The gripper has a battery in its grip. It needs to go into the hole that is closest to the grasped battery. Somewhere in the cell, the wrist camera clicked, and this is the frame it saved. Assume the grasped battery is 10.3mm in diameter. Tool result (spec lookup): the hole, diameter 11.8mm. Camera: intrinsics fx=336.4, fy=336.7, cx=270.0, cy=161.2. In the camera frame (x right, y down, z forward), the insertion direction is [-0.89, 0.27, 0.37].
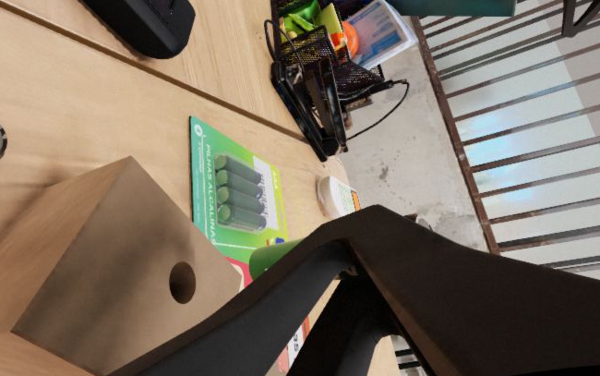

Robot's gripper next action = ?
Tilt the battery's rear end 18° away from the camera, pivoting on its leading end. Then guide it straight in.
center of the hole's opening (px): (183, 282)
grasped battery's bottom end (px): (261, 267)
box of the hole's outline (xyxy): [169, 261, 195, 303]
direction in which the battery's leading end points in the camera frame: [-0.72, 0.31, 0.62]
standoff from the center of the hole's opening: 26 mm
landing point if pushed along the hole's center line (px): (182, 281)
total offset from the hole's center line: 0 mm
